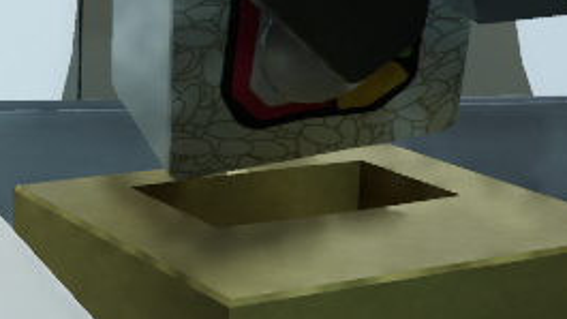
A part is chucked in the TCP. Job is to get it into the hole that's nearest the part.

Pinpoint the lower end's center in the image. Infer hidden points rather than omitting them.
[281, 112]

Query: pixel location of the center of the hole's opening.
[295, 191]

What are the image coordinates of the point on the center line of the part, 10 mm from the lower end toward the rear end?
[286, 39]

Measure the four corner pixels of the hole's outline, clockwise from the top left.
[127, 186], [359, 159], [464, 196], [218, 229]

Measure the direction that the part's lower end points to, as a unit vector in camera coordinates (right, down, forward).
[0.00, 0.84, 0.54]

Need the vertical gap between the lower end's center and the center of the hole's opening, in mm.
12.4

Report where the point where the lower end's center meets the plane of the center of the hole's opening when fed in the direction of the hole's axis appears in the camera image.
[276, 212]

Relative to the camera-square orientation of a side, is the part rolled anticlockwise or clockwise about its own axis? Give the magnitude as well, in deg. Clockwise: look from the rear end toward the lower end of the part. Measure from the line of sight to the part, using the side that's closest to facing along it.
26° anticlockwise

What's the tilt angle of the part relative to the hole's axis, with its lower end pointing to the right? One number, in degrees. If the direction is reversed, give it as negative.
-1

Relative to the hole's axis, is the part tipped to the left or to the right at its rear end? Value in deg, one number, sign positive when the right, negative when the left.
1

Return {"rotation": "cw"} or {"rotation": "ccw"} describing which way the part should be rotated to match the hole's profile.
{"rotation": "ccw"}

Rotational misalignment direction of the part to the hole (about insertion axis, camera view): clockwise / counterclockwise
clockwise

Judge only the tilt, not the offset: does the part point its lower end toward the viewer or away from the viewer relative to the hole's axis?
away

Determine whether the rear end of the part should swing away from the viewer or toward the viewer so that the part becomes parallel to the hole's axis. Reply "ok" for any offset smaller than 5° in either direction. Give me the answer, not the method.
away

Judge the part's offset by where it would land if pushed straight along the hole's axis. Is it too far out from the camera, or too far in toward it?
Too far in toward the camera, 10.9 mm.

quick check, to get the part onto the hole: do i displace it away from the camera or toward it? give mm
away from the camera, 10.9 mm

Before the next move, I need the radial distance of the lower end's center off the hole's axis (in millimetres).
11.1
